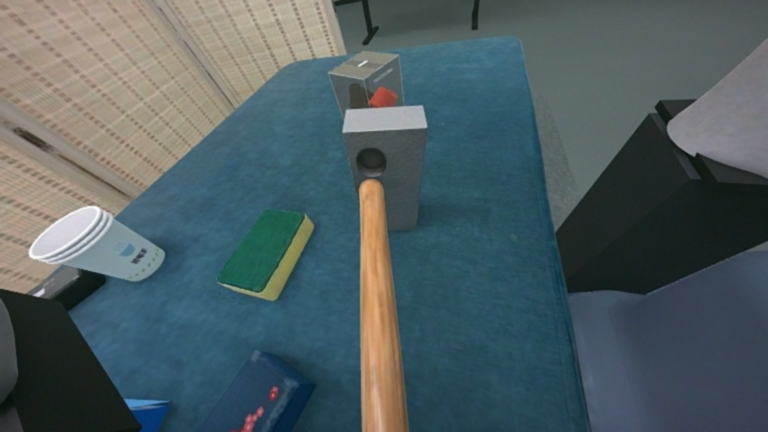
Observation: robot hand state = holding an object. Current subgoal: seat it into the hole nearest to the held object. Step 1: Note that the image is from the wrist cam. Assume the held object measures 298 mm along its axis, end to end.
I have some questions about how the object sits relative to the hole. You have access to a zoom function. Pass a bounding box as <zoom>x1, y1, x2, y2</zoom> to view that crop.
<zoom>260, 120, 480, 340</zoom>
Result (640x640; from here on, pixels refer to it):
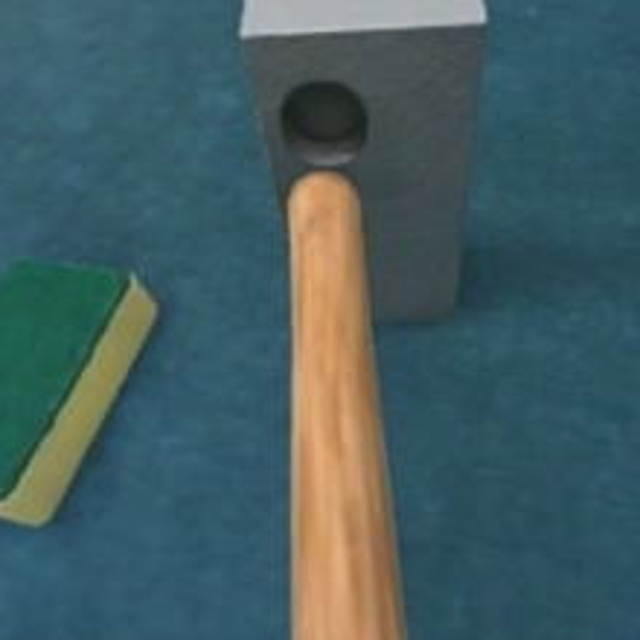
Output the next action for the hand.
Swing the object's rear end 3° left and 5° farther from the camera, pivoting on its leading end. Move the object 11.0 mm closer to the camera. Then push it straight in.
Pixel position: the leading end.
(324, 204)
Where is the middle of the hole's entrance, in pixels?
(323, 125)
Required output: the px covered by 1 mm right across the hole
3.3
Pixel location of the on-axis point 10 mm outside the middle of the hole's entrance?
(323, 147)
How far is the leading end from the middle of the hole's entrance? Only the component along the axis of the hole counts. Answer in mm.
22.4 mm
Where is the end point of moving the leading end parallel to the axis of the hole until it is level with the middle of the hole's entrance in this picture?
(325, 153)
